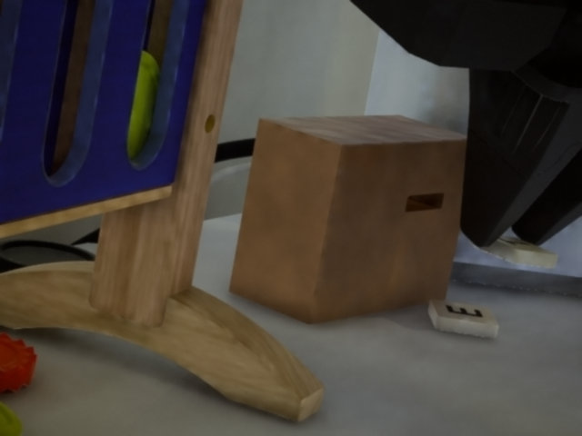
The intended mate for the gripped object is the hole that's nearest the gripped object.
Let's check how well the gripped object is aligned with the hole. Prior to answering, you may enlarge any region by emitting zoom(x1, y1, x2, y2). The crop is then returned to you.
zoom(332, 100, 582, 350)
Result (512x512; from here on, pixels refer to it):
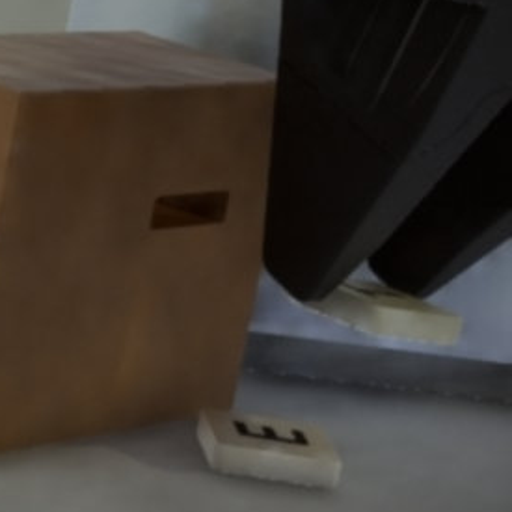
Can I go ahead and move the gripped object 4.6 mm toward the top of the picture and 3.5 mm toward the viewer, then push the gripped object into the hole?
No. Swing the gripped object's rear end 2° toward the top of the picture and 12° away from the viewer, pivoting on its leading end. Twist it 6° anticlockwise, as seen from its rear end. Then make that move, and slide it straight in.
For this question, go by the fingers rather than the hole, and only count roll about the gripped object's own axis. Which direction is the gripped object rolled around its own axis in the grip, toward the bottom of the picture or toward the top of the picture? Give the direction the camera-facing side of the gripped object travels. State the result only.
Up
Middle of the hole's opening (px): (190, 209)
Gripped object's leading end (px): (327, 288)
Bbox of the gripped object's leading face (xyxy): [278, 267, 374, 309]
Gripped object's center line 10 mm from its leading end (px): (375, 308)
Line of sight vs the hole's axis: 58°
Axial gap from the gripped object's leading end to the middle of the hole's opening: 24.8 mm
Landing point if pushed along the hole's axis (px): (192, 242)
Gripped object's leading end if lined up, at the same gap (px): (326, 255)
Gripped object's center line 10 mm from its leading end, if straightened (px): (383, 308)
